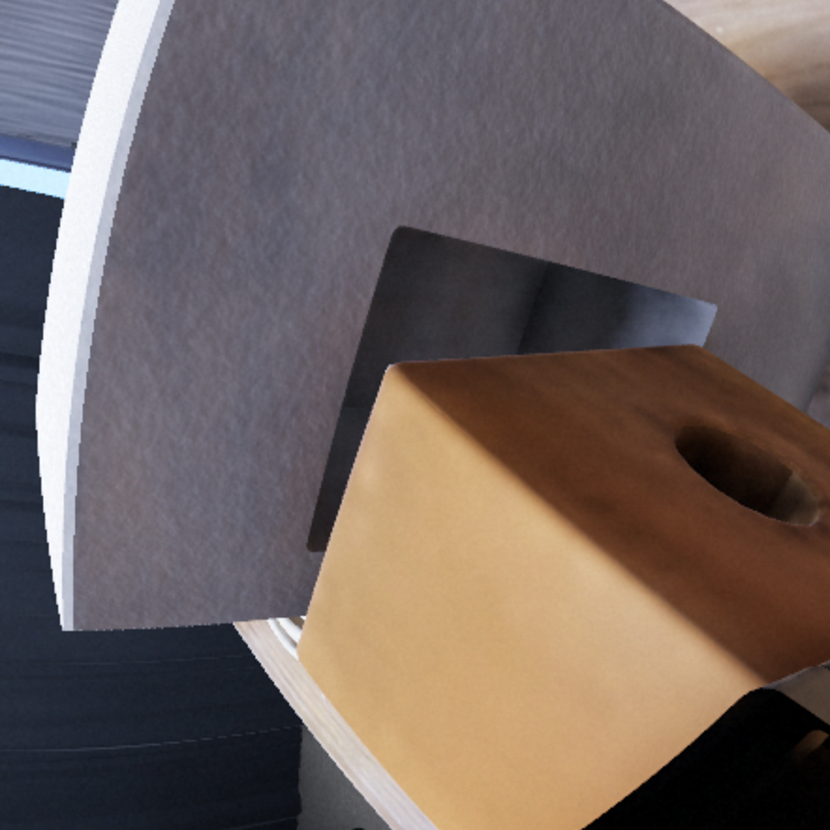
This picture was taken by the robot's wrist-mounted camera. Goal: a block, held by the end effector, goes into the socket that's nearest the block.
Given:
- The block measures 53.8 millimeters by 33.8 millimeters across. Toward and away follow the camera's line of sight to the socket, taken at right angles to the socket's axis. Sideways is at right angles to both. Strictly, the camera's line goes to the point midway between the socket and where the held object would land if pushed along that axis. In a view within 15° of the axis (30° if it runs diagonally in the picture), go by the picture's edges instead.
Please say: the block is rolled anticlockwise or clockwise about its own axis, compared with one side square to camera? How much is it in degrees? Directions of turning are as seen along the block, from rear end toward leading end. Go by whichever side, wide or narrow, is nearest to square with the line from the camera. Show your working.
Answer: Across its leading end, its midline runs from (471, 583) to (584, 347)
Square to the camera, that would run from (423, 589) to (619, 365)
So it's rolled about 33° anticlockwise
Answer: anticlockwise, 33 deg
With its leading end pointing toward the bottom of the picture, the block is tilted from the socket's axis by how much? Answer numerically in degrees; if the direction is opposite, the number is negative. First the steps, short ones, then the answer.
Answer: Leading end at (522, 478)
30 mm back along its center line: (735, 653)
If it were straight, that would be at (728, 643)
The difference has a component of 9.0 px toward the bottom of the picture
At about 10.78 px/mm, that's 9.0 / 10.78 = 0.8 mm
Its rear end leans asin(0.8 / 30) = 2° that way, so its leading end points toward the top of the picture
Answer: -2
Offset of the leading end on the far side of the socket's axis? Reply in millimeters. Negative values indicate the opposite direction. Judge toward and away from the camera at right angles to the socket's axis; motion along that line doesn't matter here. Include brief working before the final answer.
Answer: Leading end at (522, 478), socket at (544, 412)
Gap along the axis ≈ 9.2 mm
Pushed straight in, it lands at (476, 439)
Its miss has a component of 37.5 px nearer to the camera
Scale that way ≈ 5.36 px/mm
Offset = 37.5 / 5.36 = 7.0 mm
Answer: -7.0
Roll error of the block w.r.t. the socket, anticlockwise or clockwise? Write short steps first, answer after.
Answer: Across its leading end, its midline runs from (471, 583) to (584, 347)
Matched to the socket, that would run from (467, 585) to (588, 347)
So it's rolled about 3° anticlockwise
Answer: anticlockwise
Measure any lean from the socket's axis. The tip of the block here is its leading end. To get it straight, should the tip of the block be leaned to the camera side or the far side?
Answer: Lean it 13° to the far side.
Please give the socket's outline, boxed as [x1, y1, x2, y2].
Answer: [304, 223, 719, 552]
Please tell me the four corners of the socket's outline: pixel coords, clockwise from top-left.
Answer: (395, 223), (719, 305), (630, 518), (304, 552)
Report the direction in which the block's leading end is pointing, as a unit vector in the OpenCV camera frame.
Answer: [-0.69, -0.49, 0.54]
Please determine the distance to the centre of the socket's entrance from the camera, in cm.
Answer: 8.9 cm
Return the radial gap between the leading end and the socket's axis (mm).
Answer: 10.5 mm
